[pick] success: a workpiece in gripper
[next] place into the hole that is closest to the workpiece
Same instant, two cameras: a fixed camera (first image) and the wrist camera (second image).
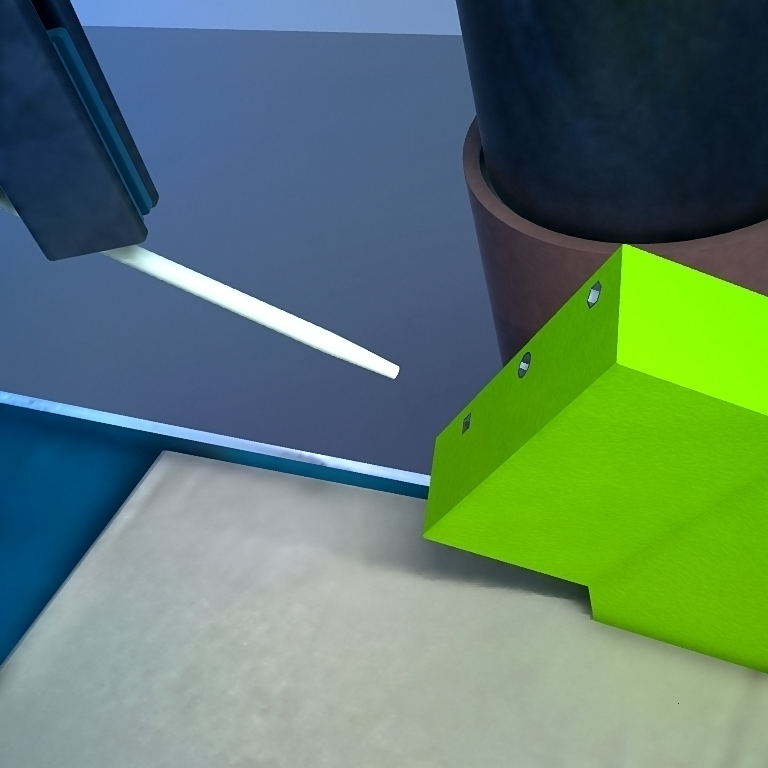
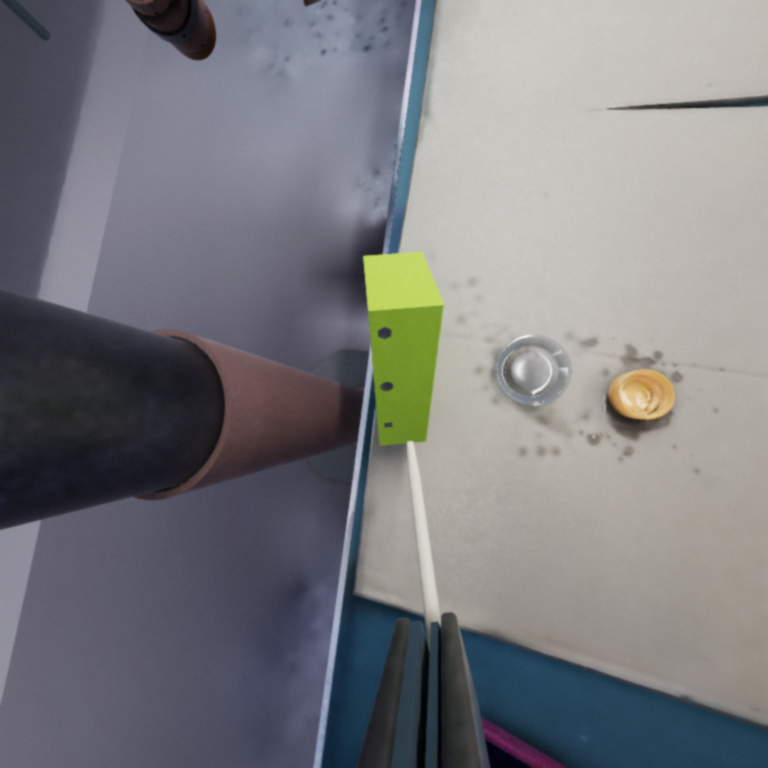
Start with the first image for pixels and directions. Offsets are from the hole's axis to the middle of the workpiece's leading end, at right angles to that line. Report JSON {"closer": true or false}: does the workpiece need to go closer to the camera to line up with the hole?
{"closer": true}
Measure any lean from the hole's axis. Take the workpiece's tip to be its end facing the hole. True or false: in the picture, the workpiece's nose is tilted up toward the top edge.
False
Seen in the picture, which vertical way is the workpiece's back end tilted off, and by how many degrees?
Up, 6°
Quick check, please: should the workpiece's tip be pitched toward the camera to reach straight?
Yes
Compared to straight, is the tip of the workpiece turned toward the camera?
No
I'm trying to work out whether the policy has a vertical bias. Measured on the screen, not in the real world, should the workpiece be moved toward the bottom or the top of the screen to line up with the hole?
Top
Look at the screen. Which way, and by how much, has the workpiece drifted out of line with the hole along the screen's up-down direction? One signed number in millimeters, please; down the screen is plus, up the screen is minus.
+11 mm
